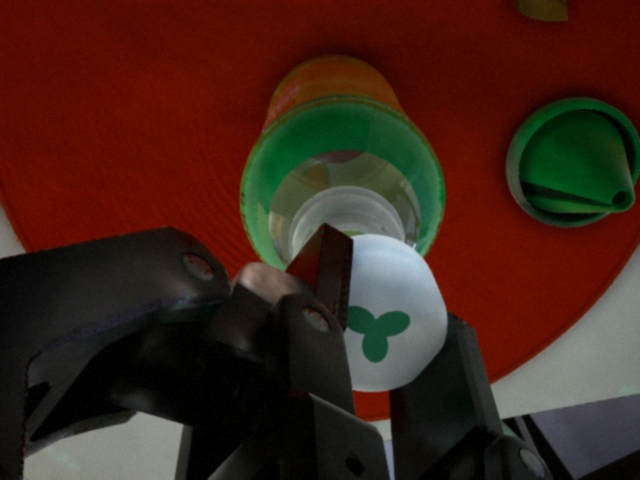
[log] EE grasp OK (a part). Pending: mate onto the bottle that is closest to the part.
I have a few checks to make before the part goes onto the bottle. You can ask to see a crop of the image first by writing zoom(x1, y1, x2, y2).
zoom(220, 190, 510, 480)
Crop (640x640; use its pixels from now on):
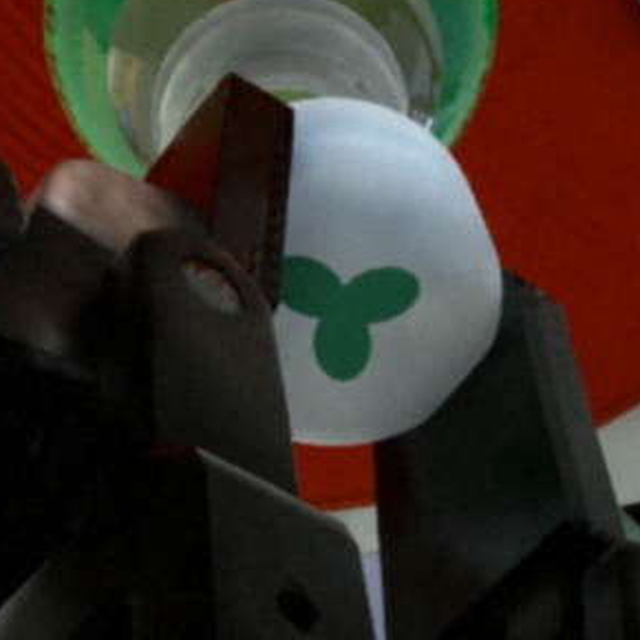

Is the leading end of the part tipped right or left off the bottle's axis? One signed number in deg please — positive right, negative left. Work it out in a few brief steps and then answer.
Leading end at (326, 236)
10 mm back along its center line: (334, 278)
If it were straight, that would be at (333, 281)
The difference has a component of 1.1 px right
At about 10.48 px/mm, that's 1.1 / 10.48 = 0.1 mm
Its back end leans asin(0.1 / 10) = 1° that way, so its leading end points left
Answer: -1

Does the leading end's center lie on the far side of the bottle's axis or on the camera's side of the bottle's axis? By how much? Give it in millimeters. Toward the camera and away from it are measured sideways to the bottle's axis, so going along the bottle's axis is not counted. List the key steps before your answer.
Leading end at (326, 236), bottle at (286, 174)
Gap along the axis ≈ 21.6 mm
Pushed straight on, it lands at (314, 154)
Its miss has a component of 16.4 px towards the camera
Scale that way ≈ 7.97 px/mm
Offset = 16.4 / 7.97 = 2.1 mm
Answer: camera's side, 2.1 mm

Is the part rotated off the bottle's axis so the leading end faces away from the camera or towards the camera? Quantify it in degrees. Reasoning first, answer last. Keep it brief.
If it were straight, the part would be seen about 26° from end-on
It's seen about 24° from end-on
Its back end leans 26 - 24 = 2° towards the camera, so its leading end points away from the camera
Answer: away, 2 degrees
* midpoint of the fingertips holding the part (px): (329, 258)
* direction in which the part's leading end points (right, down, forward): [-0.01, -0.33, 0.95]
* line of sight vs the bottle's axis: 24 degrees
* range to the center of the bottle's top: 17.5 cm
